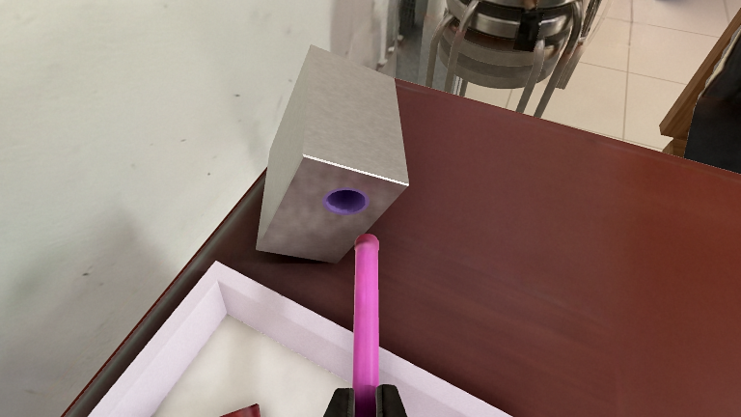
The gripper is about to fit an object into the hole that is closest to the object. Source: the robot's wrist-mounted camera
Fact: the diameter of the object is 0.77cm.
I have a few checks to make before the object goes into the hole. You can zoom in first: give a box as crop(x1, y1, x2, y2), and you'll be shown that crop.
crop(250, 150, 420, 320)
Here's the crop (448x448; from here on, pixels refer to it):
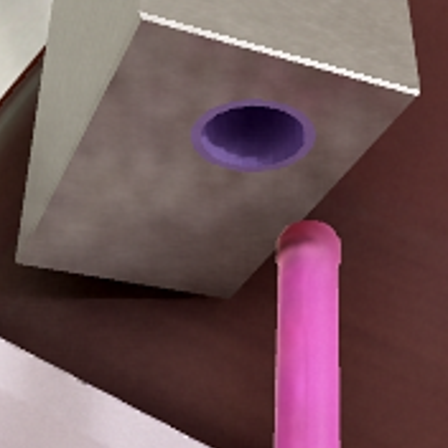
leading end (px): (308, 231)
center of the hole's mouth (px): (253, 137)
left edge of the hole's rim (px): (200, 139)
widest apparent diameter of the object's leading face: 63 px
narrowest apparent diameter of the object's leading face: 26 px
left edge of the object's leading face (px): (277, 230)
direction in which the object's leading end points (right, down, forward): [0.00, -0.87, 0.49]
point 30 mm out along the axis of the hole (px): (256, 355)
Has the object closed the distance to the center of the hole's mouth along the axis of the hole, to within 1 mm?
no
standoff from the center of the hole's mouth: 13 mm
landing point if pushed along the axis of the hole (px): (304, 146)
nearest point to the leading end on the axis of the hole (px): (254, 223)
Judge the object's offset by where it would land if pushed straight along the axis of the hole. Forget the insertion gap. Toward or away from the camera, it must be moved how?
Toward the camera
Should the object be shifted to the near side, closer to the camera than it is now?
Yes
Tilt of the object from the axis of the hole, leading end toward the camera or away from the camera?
toward
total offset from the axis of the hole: 7 mm
